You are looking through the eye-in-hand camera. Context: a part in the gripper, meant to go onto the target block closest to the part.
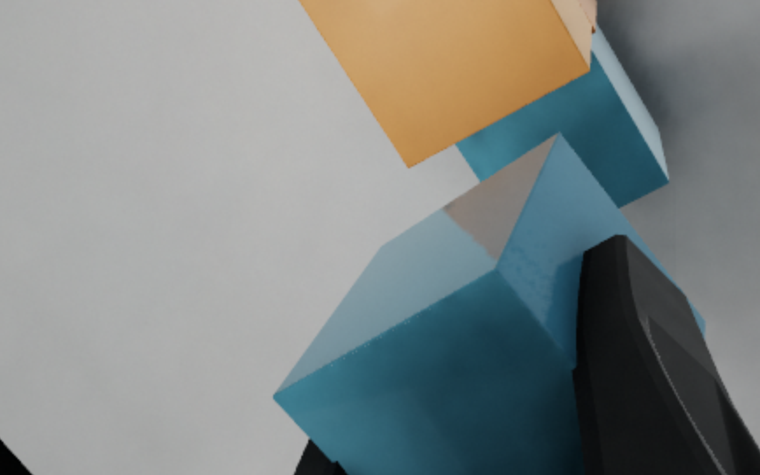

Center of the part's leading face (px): (537, 282)
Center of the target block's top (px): (555, 153)
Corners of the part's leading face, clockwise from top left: (380, 246), (559, 131), (706, 321), (518, 408)
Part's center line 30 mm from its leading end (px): (493, 401)
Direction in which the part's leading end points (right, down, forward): [0.25, -0.42, 0.87]
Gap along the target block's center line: 62 mm
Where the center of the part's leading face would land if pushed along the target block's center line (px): (555, 155)
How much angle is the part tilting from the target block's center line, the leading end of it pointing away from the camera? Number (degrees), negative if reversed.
-5
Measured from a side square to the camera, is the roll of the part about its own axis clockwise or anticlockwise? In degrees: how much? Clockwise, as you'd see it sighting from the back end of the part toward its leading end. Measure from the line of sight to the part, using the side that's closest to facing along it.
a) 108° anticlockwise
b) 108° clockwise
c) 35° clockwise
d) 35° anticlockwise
c
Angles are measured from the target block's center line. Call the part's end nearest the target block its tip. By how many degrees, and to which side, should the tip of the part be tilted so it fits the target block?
7° to the left
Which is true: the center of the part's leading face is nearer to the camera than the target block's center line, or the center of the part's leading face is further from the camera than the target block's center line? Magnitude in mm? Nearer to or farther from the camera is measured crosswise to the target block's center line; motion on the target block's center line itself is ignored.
0 mm
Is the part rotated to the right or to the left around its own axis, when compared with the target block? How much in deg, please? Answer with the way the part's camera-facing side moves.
Left, 6°
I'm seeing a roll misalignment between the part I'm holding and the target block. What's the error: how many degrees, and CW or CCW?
6° CCW
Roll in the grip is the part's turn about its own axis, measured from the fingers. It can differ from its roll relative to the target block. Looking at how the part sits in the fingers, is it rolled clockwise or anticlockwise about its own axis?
Anticlockwise
